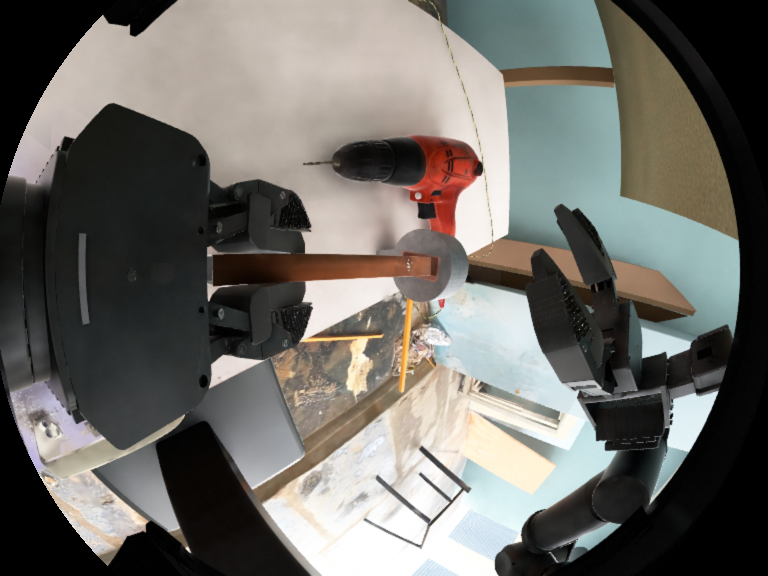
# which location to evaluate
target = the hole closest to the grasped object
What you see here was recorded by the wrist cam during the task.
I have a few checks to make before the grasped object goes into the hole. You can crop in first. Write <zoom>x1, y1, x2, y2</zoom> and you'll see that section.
<zoom>270, 170, 450, 350</zoom>
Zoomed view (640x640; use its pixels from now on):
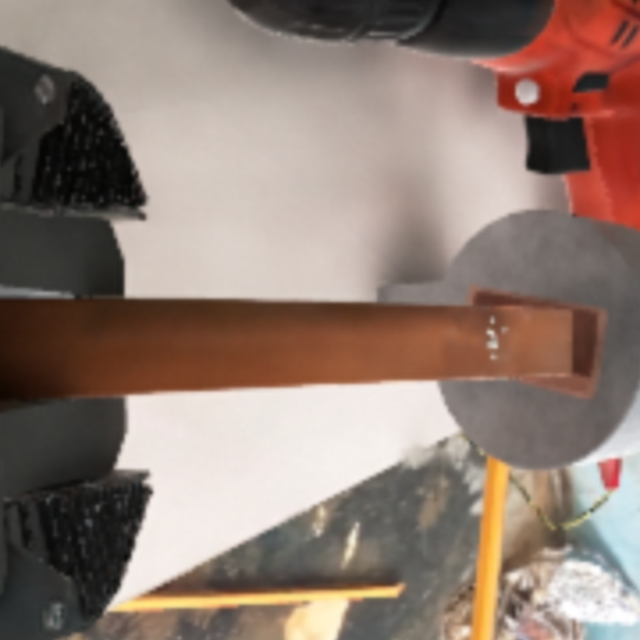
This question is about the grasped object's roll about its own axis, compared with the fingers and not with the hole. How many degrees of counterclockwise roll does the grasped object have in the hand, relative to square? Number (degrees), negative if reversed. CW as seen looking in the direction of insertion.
-2
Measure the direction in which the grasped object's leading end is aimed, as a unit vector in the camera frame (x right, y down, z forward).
[0.73, -0.06, 0.68]
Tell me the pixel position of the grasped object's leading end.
(517, 340)
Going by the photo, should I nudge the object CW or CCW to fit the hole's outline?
Nudge it 8° CW.
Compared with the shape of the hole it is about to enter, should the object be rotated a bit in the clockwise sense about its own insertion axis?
Yes
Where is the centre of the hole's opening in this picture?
(529, 340)
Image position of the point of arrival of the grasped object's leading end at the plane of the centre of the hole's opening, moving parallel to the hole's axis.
(529, 340)
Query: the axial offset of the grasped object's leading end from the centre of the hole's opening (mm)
6.4 mm
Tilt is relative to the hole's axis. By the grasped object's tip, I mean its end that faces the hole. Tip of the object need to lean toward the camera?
No
